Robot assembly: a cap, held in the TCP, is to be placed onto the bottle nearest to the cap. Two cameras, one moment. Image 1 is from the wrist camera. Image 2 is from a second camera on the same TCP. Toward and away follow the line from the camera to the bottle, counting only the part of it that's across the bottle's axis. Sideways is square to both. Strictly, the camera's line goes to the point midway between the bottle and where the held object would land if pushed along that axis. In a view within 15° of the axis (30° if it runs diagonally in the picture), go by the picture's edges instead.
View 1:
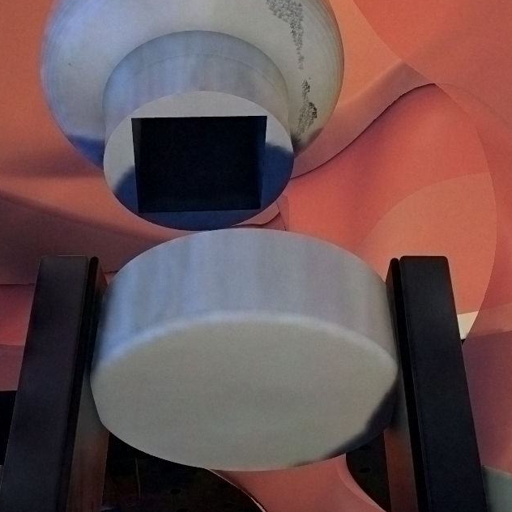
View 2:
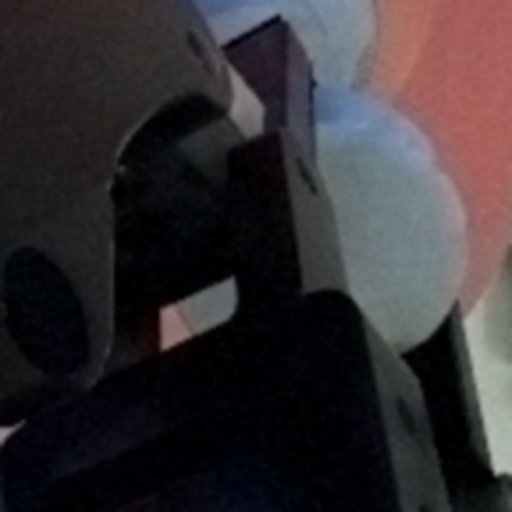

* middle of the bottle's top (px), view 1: (199, 166)
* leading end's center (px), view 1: (248, 322)
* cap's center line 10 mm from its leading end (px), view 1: (247, 389)
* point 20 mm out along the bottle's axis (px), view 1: (203, 260)
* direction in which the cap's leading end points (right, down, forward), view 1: [-0.01, -0.71, 0.71]
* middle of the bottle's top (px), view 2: (250, 97)
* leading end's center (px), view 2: (307, 219)
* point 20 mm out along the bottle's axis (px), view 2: (273, 153)
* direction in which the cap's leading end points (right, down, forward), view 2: [-0.09, -0.39, 0.92]
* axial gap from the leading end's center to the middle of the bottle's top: 31.3 mm
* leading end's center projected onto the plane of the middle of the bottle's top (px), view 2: (267, 124)
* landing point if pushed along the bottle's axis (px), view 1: (234, 165)

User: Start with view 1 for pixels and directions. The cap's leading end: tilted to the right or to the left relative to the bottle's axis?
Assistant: right

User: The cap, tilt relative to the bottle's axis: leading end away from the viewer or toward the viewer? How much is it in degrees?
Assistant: 2 deg toward

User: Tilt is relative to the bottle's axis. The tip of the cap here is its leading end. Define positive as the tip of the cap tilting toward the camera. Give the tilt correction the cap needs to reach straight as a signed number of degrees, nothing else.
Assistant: -2

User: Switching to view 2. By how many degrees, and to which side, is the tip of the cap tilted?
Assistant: 3° to the right

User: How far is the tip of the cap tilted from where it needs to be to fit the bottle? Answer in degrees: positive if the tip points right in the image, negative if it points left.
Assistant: +3°

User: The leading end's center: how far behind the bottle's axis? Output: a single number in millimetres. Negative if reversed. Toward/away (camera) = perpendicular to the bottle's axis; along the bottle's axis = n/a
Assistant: 5.6
